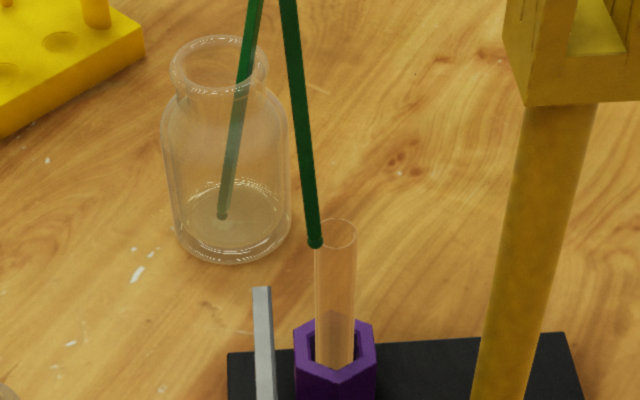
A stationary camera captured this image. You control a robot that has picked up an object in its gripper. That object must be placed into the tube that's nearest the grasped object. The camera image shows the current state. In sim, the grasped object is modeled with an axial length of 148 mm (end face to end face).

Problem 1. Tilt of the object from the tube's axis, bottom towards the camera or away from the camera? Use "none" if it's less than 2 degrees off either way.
towards
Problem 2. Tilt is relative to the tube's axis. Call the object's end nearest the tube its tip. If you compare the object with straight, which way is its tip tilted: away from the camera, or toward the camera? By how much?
Toward the camera, 5.3 degrees
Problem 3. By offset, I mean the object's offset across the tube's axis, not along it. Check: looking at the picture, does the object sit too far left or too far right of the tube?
Too far left
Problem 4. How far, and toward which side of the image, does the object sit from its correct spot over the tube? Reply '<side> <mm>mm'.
left 5.6mm
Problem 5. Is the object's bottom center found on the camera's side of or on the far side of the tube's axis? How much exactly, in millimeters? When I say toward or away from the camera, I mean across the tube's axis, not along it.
camera's side, 7.1 mm
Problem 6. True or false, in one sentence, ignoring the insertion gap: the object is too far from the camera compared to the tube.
False, it is not too far from the camera.
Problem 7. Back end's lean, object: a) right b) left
b
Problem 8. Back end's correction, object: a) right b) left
a
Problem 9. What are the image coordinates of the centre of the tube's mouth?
(336, 233)
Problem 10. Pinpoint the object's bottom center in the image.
(315, 247)
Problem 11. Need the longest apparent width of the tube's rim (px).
37 px
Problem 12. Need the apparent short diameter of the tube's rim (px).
27 px
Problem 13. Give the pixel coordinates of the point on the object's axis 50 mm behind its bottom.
(298, 99)
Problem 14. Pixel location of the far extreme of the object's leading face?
(316, 241)
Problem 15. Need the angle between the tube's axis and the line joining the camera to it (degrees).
42.3 degrees
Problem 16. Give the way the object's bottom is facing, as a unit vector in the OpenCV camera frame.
[0.08, 0.76, 0.65]
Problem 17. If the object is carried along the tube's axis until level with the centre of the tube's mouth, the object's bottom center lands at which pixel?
(315, 251)
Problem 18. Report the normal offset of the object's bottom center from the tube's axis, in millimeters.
9.1 mm
